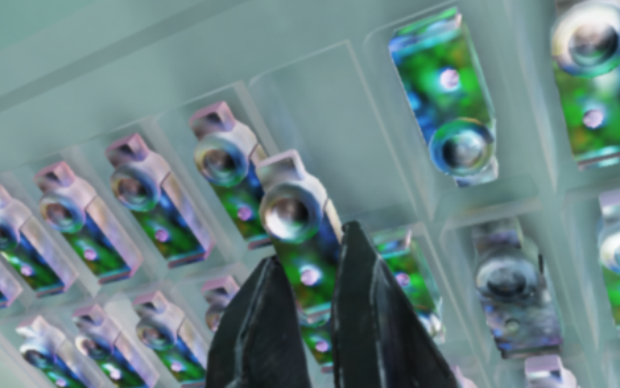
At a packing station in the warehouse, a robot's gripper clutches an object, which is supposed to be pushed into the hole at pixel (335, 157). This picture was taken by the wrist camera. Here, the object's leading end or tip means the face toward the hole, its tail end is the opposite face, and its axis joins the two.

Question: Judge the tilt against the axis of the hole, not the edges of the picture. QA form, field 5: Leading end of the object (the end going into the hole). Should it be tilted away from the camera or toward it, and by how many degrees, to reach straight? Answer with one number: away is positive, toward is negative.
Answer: -15.2°
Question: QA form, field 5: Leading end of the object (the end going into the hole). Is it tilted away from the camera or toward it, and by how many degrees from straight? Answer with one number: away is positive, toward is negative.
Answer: 15.2°
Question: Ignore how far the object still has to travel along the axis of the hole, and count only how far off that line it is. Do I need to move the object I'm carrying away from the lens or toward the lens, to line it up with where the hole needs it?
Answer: I need to move it toward the lens.
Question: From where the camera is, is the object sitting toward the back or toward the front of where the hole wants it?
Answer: back
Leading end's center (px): [310, 228]
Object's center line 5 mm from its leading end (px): [306, 238]
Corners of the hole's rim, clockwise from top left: [242, 81], [345, 42], [421, 226], [327, 246]
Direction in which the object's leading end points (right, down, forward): [0.17, -0.42, 0.89]
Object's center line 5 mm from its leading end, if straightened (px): [304, 243]
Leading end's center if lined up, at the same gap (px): [326, 180]
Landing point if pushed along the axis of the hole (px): [319, 204]
